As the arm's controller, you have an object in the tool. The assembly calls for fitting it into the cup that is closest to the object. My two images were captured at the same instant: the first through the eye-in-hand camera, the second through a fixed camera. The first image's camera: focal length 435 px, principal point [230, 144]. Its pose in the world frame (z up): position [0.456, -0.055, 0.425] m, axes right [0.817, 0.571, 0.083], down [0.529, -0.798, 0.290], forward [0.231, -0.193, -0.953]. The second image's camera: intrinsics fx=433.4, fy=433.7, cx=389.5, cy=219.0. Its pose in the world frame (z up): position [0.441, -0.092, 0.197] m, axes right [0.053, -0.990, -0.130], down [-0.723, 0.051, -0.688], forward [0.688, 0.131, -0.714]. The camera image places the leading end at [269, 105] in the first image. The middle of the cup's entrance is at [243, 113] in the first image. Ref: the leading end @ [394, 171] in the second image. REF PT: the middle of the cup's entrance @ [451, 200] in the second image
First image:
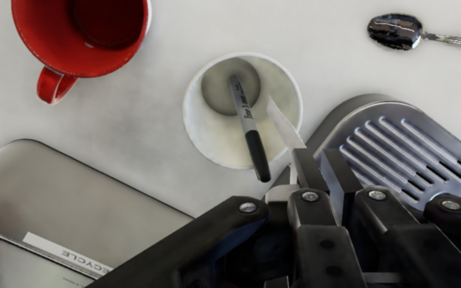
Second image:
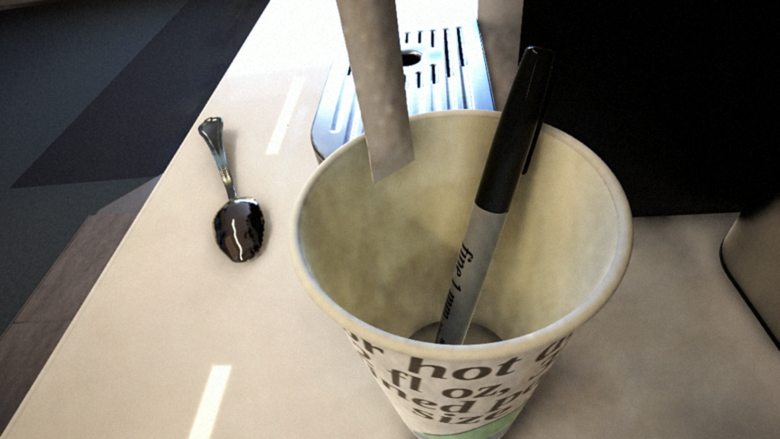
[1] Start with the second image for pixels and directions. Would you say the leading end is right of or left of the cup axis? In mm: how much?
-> Left, 14.9 mm
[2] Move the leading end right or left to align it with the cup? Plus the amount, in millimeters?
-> Right, 14.9 mm
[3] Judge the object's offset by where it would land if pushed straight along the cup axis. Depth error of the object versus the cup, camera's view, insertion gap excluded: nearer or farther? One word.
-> farther
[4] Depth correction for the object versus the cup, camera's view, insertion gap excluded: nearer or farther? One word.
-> nearer
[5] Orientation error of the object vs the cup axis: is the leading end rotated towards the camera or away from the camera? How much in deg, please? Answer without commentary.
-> Away, 4.3°
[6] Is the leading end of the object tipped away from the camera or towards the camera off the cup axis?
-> Away
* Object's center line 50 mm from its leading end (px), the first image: [277, 119]
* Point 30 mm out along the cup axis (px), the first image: [248, 123]
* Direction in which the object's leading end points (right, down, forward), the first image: [-0.01, -0.26, 0.97]
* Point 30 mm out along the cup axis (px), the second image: [447, 101]
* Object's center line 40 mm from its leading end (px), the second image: [373, 41]
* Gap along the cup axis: 0.9 mm
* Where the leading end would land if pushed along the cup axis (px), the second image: [394, 174]
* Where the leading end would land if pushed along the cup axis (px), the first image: [269, 105]
